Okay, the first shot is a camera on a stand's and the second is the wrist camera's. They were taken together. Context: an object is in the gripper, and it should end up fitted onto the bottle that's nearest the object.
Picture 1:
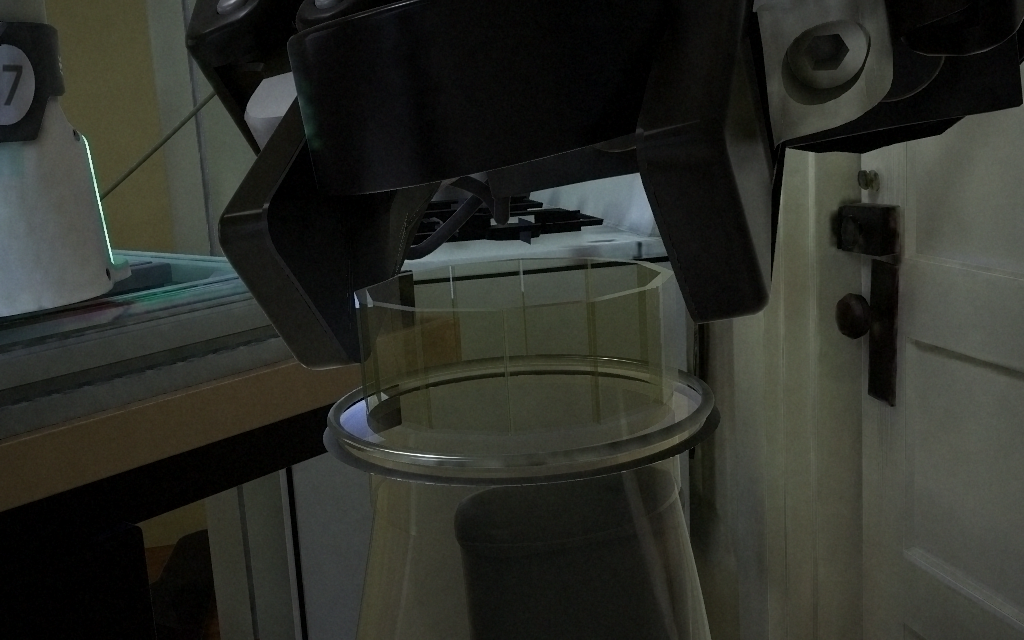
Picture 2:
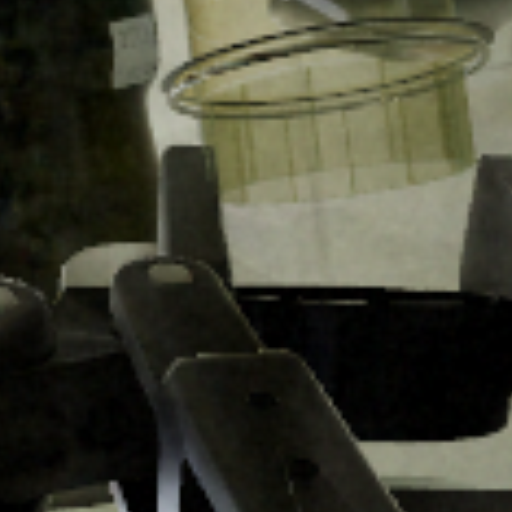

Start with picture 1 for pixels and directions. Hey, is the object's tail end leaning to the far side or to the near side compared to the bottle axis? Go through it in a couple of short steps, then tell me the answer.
If it were straight, the object would be seen about 88° from end-on
It's seen about 85° from end-on
Its tail end leans 88 - 85 = 3° to the near side, so its leading end points to the far side
Final answer: Near side
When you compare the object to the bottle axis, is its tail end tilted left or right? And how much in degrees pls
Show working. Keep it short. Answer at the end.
Leading end at [507, 148]
10 mm back along its center line: [484, 54]
If it were straight, that would be at [501, 51]
The difference has a component of 16.6 px left
At about 9.59 px/mm, that's 16.6 / 9.59 = 1.7 mm
Its tail end leans asin(1.7 / 10) = 10° that way, so its leading end points right
Final answer: 10° left
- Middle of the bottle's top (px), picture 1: [512, 280]
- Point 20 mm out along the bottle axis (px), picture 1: [501, 92]
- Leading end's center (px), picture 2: [355, 292]
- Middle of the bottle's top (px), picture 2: [338, 184]
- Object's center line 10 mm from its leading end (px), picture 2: [353, 369]
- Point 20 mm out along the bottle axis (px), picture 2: [358, 337]
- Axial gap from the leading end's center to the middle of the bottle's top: 14.2 mm
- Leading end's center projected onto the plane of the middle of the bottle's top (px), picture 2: [341, 184]
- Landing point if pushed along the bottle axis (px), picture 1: [515, 280]
